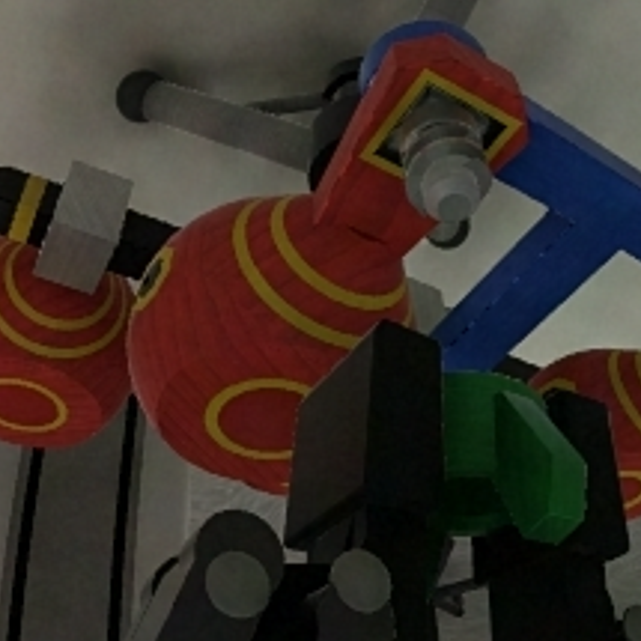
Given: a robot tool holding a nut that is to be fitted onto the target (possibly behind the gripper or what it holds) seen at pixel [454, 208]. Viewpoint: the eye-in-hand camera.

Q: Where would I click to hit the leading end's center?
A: x=463, y=412
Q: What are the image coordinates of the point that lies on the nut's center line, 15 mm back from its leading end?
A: x=467, y=543
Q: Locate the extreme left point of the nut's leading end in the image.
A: x=382, y=418
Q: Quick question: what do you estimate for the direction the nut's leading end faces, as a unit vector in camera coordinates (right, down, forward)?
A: [-0.01, -0.87, 0.50]
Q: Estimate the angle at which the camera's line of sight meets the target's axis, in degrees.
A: 42°
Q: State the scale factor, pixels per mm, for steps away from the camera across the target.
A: 6.1
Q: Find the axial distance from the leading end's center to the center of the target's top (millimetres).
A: 24.5 mm
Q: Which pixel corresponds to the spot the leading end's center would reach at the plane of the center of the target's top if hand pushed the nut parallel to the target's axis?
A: x=436, y=254
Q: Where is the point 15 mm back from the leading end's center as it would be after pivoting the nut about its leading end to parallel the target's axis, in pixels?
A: x=484, y=537
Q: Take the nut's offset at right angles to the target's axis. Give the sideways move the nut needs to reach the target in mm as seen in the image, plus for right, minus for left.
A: +3.3 mm
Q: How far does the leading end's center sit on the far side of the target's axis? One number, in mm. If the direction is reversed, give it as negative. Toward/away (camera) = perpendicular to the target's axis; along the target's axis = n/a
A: 7.3
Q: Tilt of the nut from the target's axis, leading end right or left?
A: right
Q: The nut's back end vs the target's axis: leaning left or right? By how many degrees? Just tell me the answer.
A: left, 7°
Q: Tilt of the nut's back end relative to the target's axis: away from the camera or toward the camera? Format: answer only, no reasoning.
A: away
